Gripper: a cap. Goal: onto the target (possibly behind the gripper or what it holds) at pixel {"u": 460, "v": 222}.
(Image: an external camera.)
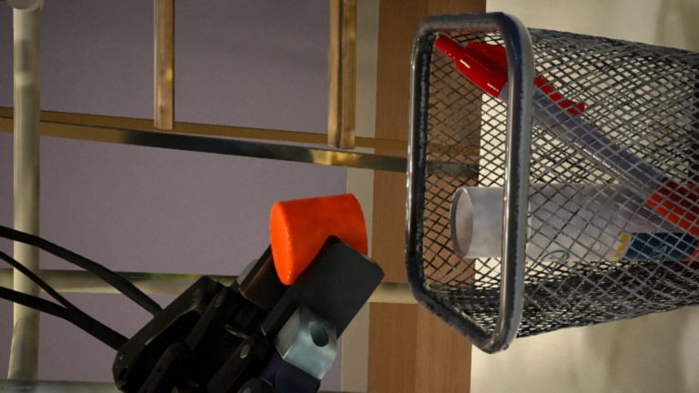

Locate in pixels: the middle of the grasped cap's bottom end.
[354, 234]

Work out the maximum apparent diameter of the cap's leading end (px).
84 px

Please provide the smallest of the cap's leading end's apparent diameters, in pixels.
24 px

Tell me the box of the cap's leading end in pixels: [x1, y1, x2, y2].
[342, 193, 368, 276]

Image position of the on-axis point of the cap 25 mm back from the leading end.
[280, 243]

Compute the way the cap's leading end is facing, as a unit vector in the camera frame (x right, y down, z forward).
[0.95, -0.10, 0.28]

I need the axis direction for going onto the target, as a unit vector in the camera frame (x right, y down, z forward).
[0.97, 0.00, 0.24]

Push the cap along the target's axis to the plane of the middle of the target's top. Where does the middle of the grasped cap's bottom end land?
[460, 233]

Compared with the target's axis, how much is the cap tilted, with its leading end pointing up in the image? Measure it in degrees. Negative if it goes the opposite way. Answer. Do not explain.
6

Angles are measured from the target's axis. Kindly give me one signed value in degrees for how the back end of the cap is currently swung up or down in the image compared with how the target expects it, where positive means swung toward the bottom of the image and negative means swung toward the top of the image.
+6°

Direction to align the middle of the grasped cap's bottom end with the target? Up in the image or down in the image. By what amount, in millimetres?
Up, 3.8 mm

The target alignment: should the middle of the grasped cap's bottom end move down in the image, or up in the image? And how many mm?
Up, 3.8 mm

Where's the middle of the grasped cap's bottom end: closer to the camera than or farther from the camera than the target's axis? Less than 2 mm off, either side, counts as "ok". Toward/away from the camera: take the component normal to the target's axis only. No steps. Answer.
ok

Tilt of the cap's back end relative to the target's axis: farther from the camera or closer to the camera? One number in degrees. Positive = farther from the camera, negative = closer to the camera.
-2
